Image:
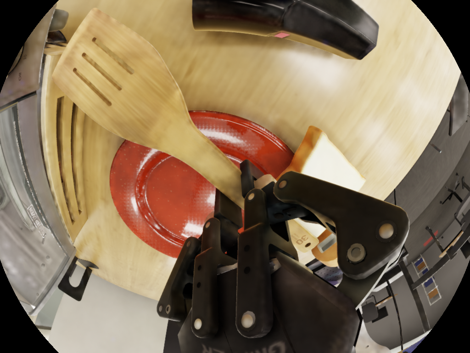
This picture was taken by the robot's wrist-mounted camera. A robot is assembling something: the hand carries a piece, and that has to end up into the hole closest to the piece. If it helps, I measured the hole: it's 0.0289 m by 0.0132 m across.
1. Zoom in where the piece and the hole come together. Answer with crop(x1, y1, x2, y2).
crop(280, 190, 380, 290)
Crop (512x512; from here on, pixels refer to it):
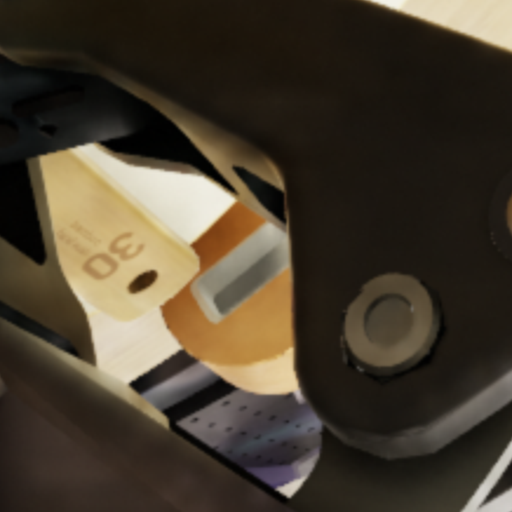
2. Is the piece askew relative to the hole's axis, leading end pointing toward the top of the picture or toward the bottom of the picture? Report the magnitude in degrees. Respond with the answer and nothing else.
up, 1.2°
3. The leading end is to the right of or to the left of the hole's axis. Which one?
left
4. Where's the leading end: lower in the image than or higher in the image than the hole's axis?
lower
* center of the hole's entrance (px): (250, 266)
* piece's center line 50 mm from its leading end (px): (69, 212)
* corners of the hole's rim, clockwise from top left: (194, 283), (280, 212), (307, 247), (217, 320)
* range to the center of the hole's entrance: 23.9 cm
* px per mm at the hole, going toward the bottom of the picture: 3.4
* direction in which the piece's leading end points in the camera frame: [0.68, 0.59, 0.44]
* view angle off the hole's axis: 27.6°
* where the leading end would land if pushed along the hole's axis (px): (193, 315)
